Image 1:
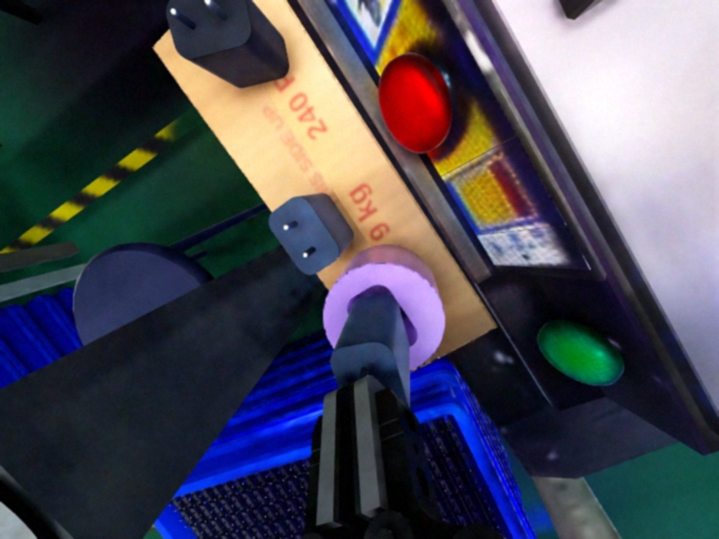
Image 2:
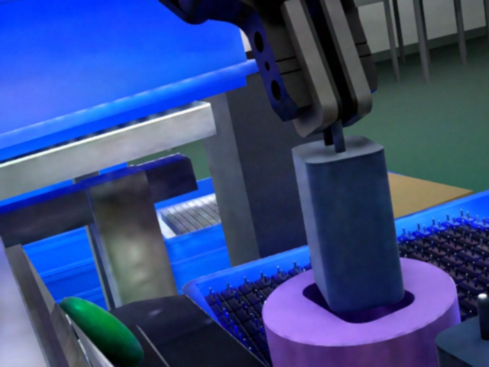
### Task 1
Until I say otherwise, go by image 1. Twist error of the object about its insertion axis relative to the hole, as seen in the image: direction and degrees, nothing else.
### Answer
clockwise 19°
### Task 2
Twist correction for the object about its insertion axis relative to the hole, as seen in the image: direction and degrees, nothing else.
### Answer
counterclockwise 19°
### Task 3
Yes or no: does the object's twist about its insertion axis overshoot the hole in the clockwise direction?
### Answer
Yes
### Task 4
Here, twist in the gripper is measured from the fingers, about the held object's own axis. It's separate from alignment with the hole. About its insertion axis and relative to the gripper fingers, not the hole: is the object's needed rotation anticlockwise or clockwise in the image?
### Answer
anticlockwise
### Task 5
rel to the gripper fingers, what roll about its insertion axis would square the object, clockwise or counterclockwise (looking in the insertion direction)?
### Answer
counterclockwise
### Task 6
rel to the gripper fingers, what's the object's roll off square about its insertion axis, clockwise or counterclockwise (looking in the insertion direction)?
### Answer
clockwise
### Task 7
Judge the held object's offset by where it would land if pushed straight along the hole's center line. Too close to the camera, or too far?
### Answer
Too far.
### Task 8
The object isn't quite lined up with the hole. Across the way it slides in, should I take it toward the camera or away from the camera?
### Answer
toward
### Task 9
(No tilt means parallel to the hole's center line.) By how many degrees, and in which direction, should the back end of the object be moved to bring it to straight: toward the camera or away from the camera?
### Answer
2°, toward the camera
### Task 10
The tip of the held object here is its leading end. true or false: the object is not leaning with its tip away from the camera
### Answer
true
